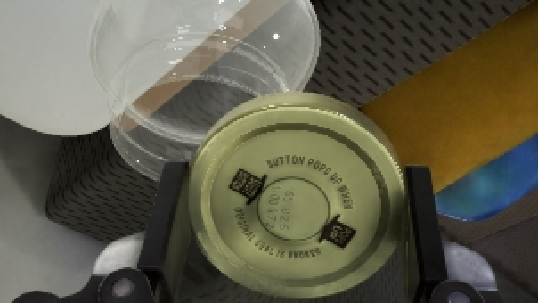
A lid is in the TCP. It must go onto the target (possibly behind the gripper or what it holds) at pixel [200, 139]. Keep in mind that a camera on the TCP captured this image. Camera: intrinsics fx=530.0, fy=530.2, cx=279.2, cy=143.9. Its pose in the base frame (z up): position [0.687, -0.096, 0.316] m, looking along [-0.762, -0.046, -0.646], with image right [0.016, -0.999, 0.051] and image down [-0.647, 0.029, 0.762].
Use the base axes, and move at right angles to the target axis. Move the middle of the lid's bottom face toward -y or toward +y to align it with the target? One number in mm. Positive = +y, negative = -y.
30.6
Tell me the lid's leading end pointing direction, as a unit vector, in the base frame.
[-0.44, -0.14, -0.89]
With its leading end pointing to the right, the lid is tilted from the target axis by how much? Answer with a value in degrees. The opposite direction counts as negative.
8
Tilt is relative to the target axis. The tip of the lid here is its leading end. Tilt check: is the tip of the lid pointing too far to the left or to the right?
right
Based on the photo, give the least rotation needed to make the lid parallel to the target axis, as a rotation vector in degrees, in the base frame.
[8, -26, 0]
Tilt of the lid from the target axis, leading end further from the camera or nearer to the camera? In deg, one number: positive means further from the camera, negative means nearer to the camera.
26
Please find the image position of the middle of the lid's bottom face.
(296, 192)
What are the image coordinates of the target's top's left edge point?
(110, 140)
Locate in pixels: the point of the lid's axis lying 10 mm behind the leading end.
(294, 209)
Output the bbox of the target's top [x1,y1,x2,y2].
[108, 73, 287, 190]
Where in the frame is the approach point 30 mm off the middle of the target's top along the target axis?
(195, 215)
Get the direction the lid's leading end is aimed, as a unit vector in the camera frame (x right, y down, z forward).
[0.08, -0.40, 0.91]
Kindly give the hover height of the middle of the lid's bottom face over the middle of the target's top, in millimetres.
23.0 mm
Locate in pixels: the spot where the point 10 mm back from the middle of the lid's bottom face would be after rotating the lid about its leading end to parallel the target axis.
(298, 220)
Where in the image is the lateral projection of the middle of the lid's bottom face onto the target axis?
(196, 196)
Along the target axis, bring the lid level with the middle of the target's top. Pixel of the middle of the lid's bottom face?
(291, 136)
